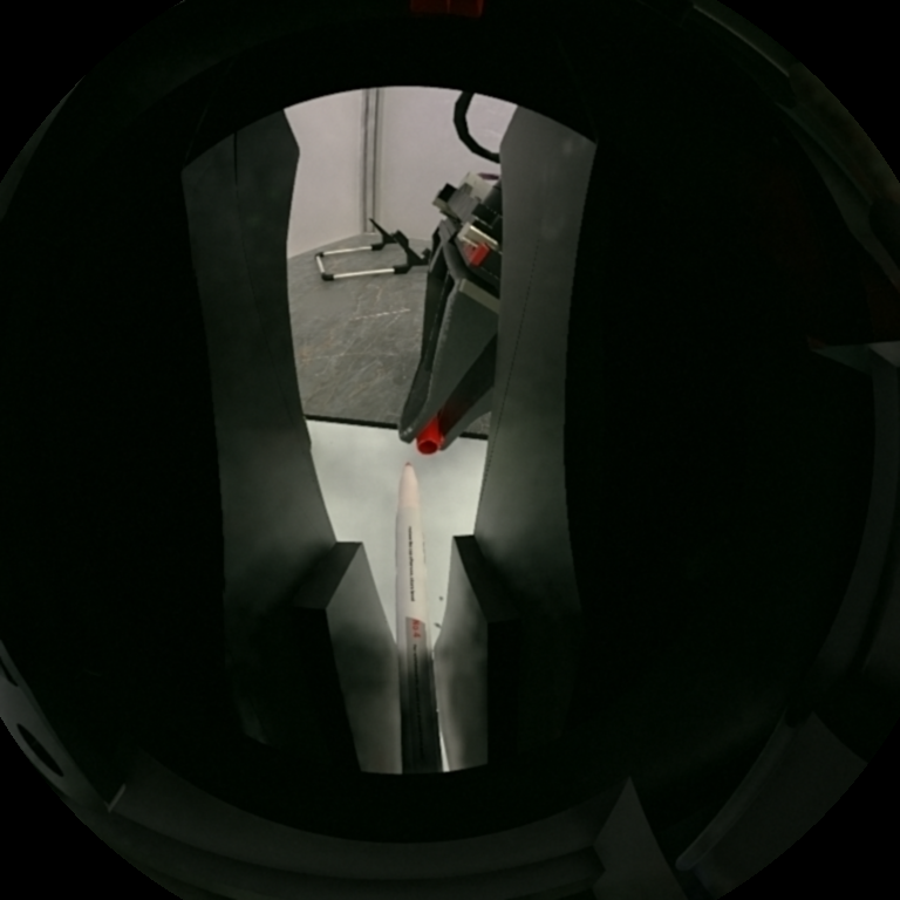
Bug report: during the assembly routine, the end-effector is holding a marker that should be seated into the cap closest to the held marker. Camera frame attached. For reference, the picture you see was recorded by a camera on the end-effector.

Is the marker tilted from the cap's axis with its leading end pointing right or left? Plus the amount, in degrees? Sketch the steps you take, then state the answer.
Leading end at (408, 463)
50 mm back along its center line: (410, 552)
If it were straight, that would be at (411, 566)
The difference has a component of 0.5 px right
At about 2.84 px/mm, that's 0.5 / 2.84 = 0.2 mm
Its tail end leans asin(0.2 / 50) = 0° that way
So: 0°

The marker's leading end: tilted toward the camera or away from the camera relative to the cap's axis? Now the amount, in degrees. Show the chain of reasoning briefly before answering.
Leading end at (408, 463)
50 mm back along its center line: (410, 552)
If it were straight, that would be at (411, 566)
The difference has a component of 11.9 px toward the camera
At about 1.24 px/mm, that's 11.9 / 1.24 = 9.6 mm
Its tail end leans asin(9.6 / 50) = 11° that way, so its leading end points away from the camera
So: 11° away

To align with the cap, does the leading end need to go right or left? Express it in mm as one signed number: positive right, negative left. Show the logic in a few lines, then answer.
Leading end at (408, 463), cap at (428, 447)
Gap along the axis ≈ 7.3 mm
Pushed straight in, it lands at (408, 451)
Its miss has a component of 20.3 px left
Scale that way ≈ 2.19 px/mm
Offset = 20.3 / 2.19 = 9.3 mm
So: 9.3

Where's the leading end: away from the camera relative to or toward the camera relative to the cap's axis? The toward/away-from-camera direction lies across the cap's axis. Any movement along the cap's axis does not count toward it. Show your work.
Leading end at (408, 463), cap at (428, 447)
Gap along the axis ≈ 7.3 mm
Pushed straight in, it lands at (408, 451)
Its miss has a component of 3.0 px away from the camera
Scale that way ≈ 1.51 px/mm
Offset = 3.0 / 1.51 = 2.0 mm
So: Away
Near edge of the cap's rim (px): (428, 440)
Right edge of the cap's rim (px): (437, 447)
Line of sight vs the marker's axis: 37°
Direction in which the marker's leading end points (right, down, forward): [-0.10, -0.58, 0.81]
